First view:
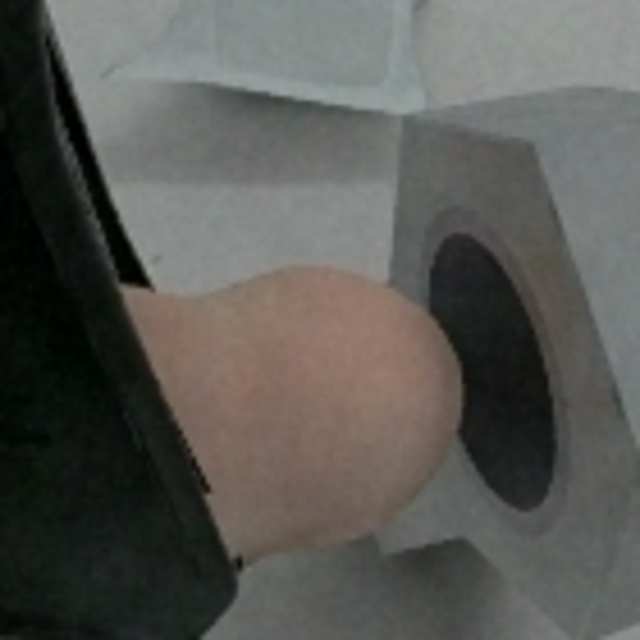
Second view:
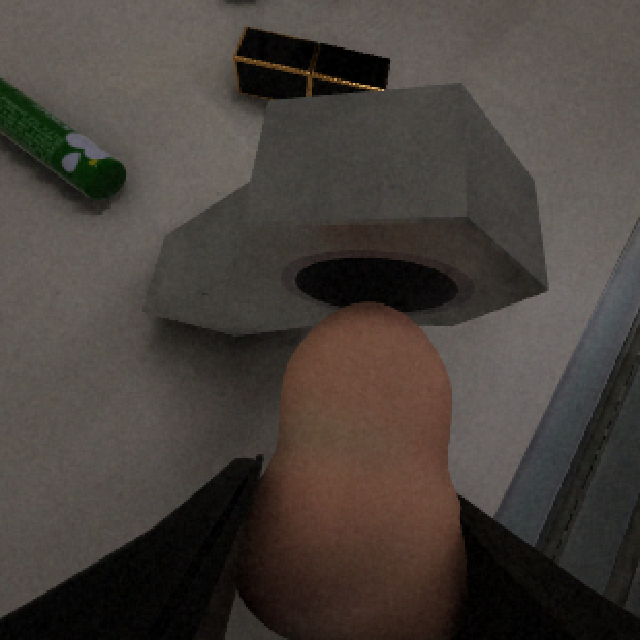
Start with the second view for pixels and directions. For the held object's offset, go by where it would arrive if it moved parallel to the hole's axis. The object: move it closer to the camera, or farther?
Farther
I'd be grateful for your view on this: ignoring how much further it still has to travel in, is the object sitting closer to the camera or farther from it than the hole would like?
closer
